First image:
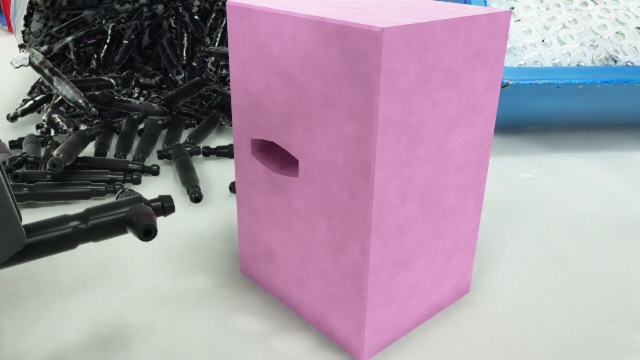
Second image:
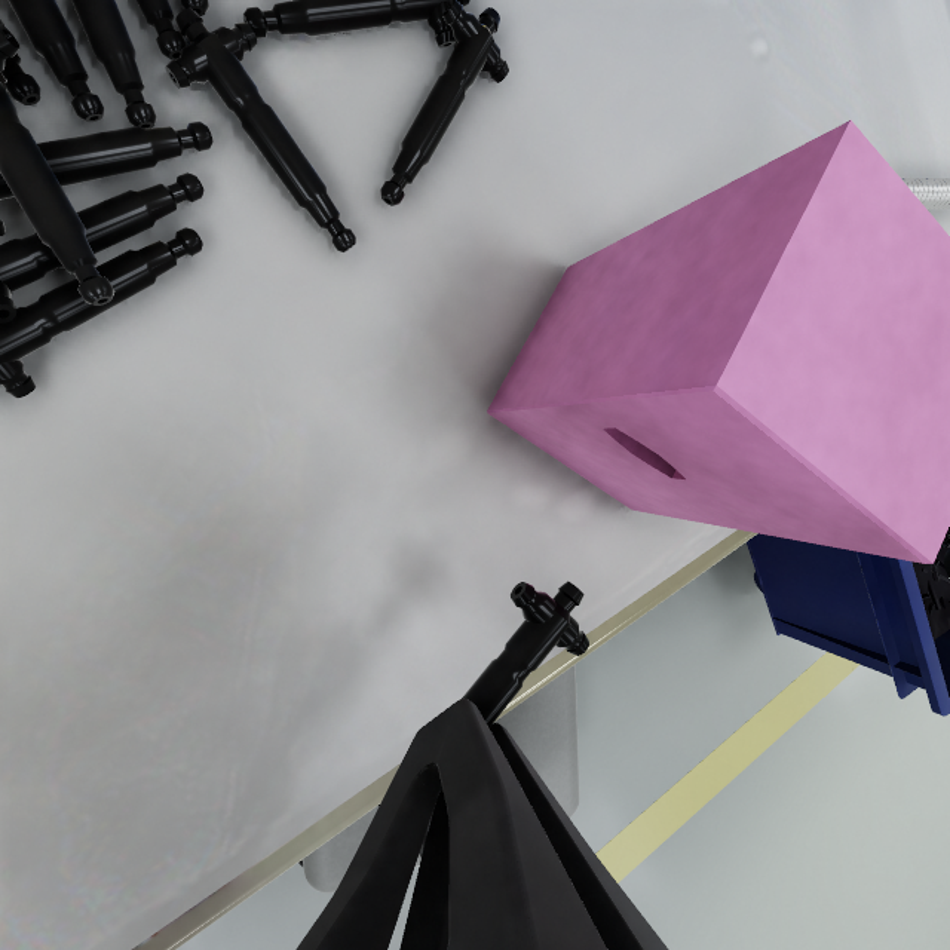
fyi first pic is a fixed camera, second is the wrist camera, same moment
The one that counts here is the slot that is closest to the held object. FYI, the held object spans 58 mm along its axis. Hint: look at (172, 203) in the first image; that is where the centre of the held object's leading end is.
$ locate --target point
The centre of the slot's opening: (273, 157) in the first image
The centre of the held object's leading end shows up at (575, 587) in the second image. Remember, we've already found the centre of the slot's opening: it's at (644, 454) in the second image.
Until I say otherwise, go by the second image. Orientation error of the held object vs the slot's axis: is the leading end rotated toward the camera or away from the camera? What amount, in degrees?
away, 3°

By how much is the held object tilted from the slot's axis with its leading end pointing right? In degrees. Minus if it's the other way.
11

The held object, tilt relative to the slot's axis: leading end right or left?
right

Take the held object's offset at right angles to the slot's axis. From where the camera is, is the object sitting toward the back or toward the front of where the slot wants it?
back
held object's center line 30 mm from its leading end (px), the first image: (38, 239)
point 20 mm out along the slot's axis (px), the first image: (212, 175)
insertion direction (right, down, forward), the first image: [0.75, -0.26, 0.61]
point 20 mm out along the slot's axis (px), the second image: (603, 534)
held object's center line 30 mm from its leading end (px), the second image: (487, 698)
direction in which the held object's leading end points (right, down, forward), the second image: [0.65, -0.75, 0.14]
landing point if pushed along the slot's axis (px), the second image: (642, 458)
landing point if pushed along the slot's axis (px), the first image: (278, 169)

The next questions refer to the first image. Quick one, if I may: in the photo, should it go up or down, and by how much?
Up, 4 mm

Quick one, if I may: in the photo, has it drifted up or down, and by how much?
Down, 4 mm

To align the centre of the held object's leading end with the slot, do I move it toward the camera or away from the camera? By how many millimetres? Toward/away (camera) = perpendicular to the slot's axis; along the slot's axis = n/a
0 mm
